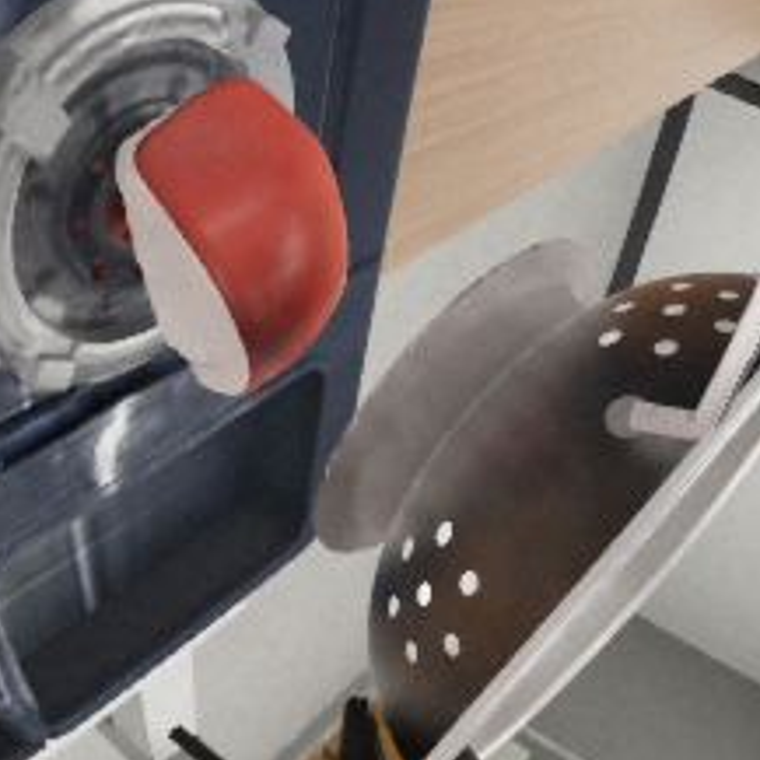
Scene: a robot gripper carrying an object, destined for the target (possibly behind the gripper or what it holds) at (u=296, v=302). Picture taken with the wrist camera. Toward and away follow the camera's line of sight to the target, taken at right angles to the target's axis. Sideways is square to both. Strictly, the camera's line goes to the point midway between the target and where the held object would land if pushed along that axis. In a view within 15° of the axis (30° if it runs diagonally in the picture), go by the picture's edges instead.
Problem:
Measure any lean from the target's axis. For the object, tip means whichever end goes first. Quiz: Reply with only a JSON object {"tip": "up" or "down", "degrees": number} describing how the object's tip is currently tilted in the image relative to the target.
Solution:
{"tip": "up", "degrees": 9}
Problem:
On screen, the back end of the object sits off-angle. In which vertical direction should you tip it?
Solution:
Up
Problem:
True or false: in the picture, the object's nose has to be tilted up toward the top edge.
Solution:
False
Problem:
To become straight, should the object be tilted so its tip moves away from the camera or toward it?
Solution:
It should be tilted so its tip moves toward the camera.
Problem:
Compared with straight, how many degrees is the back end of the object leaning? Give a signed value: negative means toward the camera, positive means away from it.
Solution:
-2°
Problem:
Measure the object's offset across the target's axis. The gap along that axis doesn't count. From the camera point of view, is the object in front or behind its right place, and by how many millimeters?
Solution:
Behind, 8.1 mm
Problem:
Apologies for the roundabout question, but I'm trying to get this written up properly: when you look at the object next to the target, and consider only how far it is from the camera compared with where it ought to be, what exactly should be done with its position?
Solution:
Move it closer to the camera
